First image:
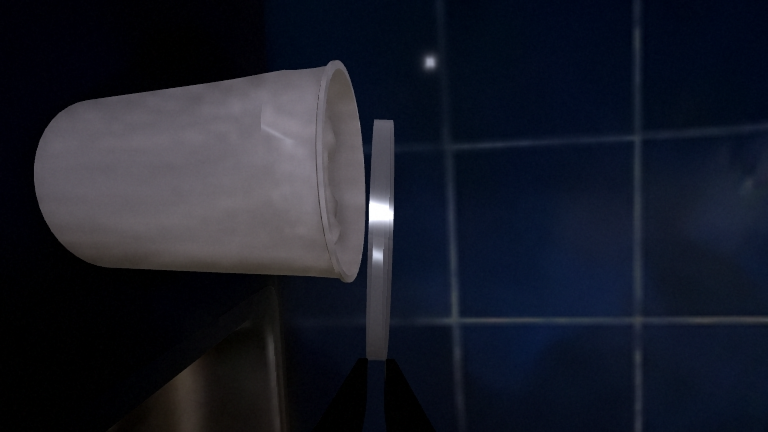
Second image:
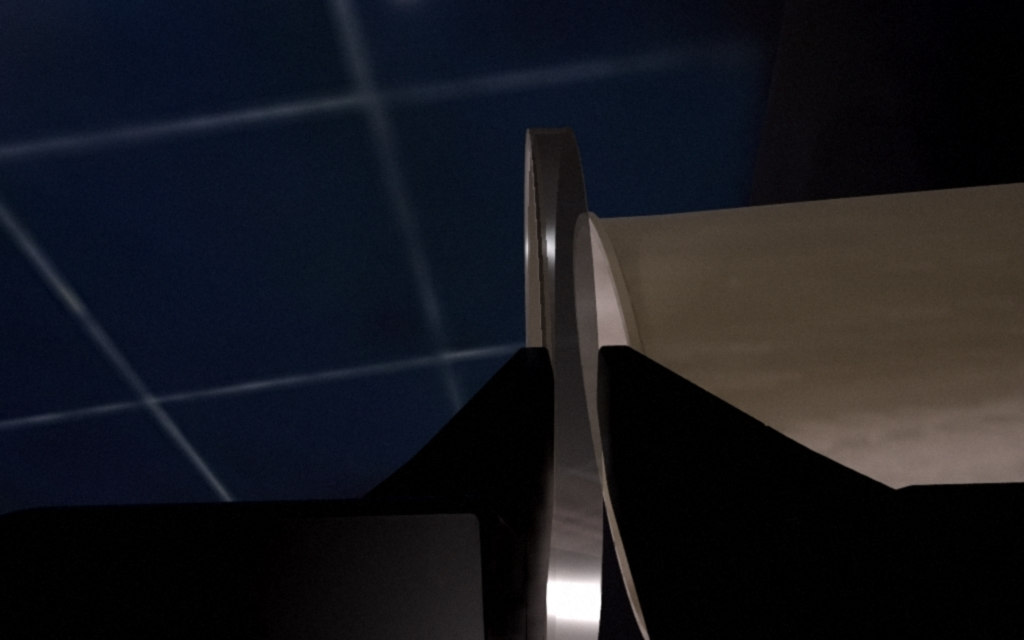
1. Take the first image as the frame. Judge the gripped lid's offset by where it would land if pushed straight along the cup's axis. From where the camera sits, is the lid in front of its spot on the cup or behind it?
in front
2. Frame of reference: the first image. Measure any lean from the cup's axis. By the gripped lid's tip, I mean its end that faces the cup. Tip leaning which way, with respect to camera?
Toward the camera.
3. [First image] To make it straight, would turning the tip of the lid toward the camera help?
No
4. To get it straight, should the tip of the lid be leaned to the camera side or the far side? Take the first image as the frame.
Lean it 6° to the far side.
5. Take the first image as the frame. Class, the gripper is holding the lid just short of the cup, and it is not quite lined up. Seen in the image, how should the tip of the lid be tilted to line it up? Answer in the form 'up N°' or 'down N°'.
down 4°
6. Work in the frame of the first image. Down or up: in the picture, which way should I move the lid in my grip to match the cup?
up
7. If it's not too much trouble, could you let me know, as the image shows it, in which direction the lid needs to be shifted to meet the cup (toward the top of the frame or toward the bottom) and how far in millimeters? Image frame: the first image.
Toward the top of the frame, 32.6 mm
